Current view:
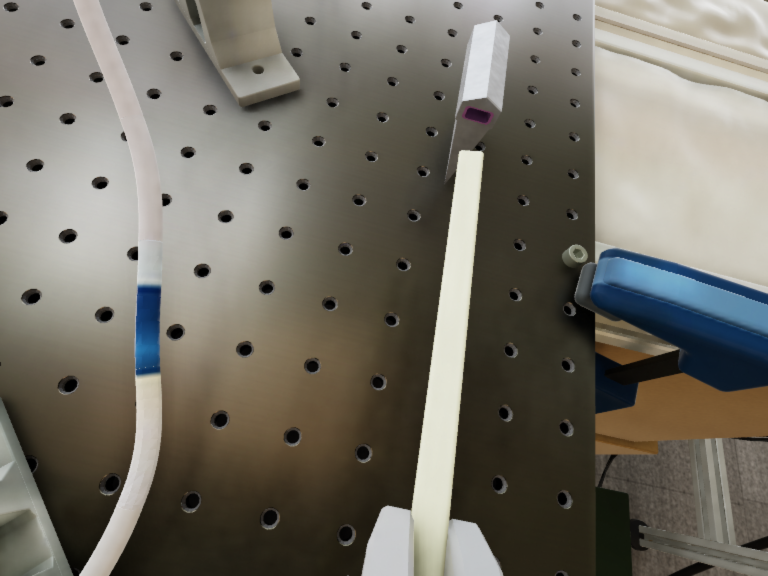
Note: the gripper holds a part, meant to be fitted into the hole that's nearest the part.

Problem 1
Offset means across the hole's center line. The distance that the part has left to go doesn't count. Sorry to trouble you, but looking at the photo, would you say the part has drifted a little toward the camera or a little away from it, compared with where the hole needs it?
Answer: toward
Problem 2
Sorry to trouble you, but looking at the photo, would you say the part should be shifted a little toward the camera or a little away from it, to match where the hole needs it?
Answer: away
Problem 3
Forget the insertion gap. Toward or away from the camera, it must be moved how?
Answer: Away from the camera
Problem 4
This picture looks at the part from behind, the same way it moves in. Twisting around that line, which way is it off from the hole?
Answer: Counterclockwise.
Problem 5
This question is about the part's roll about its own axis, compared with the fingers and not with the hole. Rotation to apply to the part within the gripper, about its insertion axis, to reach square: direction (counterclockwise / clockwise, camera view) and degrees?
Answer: clockwise, 8°
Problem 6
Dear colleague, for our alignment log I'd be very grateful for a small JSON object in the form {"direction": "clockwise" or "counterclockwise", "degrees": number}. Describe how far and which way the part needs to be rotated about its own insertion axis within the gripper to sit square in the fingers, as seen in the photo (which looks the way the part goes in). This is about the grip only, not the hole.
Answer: {"direction": "clockwise", "degrees": 8}
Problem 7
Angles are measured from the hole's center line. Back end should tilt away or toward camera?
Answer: away
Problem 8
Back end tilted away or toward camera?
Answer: toward
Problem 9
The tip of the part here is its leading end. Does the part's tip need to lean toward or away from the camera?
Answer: It needs to lean toward the camera.
